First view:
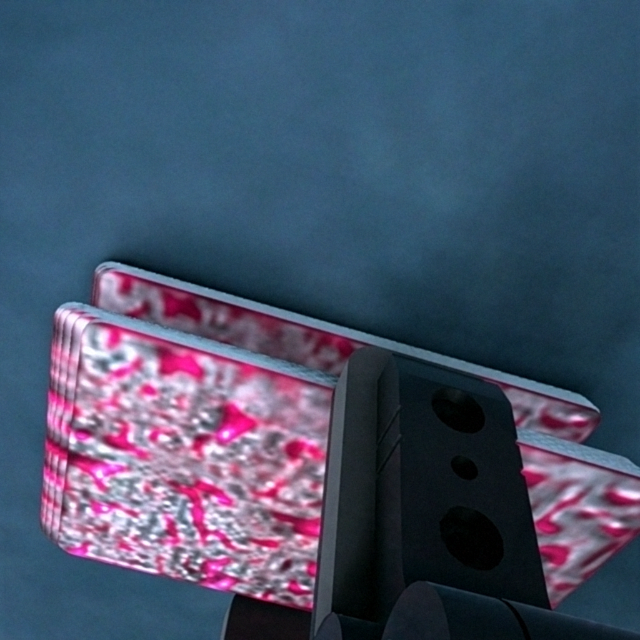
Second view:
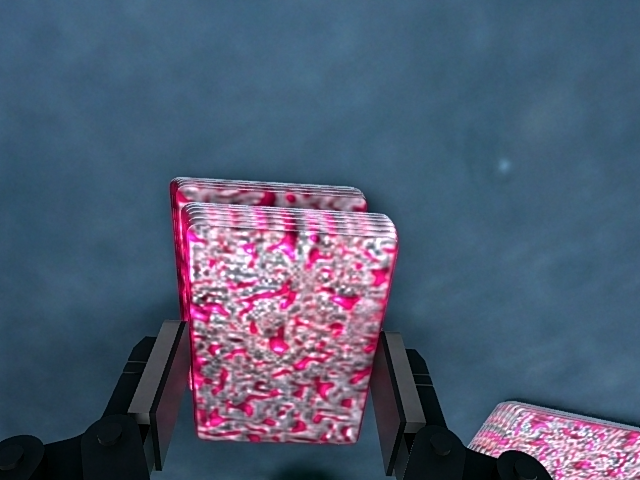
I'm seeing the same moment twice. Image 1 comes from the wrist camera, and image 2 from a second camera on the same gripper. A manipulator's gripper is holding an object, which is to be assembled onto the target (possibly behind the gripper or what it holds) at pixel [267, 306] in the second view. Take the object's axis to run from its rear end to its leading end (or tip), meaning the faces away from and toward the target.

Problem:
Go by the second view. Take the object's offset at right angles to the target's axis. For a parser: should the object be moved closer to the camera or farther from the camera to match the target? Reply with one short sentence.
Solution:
It should be moved farther from the camera.

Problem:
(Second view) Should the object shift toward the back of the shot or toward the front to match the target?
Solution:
Toward the back

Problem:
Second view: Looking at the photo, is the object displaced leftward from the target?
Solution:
No

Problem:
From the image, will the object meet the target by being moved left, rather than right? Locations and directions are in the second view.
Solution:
Yes

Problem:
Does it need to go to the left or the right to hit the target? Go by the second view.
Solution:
left
